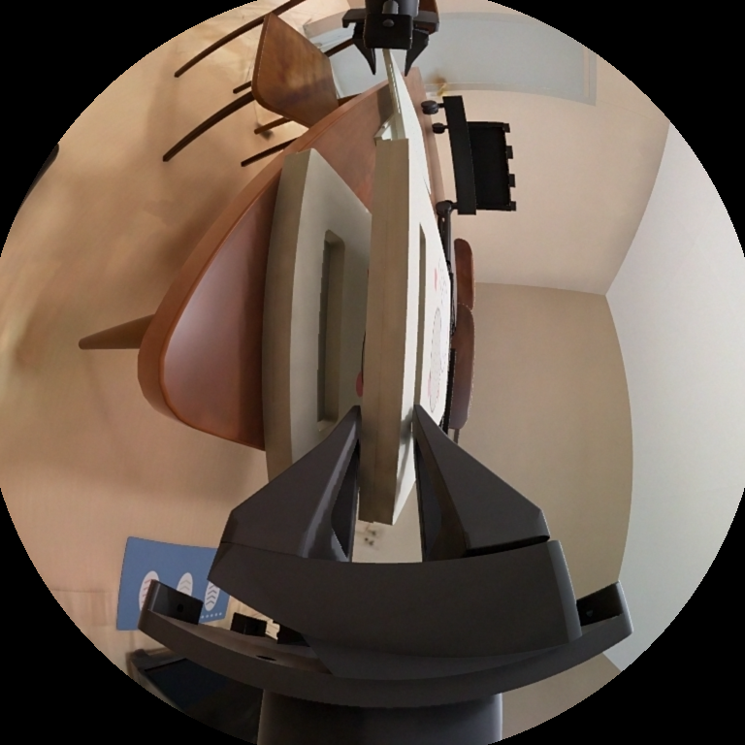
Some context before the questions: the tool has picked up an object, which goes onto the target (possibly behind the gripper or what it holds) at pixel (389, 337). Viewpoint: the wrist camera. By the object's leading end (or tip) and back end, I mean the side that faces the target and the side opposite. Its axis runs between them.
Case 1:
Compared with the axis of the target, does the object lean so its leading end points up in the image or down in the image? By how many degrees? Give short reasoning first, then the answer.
Leading end at (421, 338)
10 mm back along its center line: (433, 339)
If it were straight, that would be at (433, 339)
The difference has a component of 0.0 px up in the image
At about 1.16 px/mm, that's 0.0 / 1.16 = 0.0 mm
Its back end leans asin(0.0 / 10) = 0° that way
Answer: 0°

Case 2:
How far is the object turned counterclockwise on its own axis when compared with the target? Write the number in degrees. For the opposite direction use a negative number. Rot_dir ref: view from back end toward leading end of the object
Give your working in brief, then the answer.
Across its leading end, its midline runs from (415, 437) to (424, 244)
Matched to the target, that would run from (416, 436) to (423, 243)
So it's rolled about 2° clockwise
Answer: -2

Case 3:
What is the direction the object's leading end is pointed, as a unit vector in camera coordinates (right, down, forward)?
[-0.94, -0.07, 0.33]

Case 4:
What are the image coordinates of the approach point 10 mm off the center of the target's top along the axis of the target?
(400, 337)

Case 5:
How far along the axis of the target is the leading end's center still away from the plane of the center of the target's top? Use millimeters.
26.8 mm
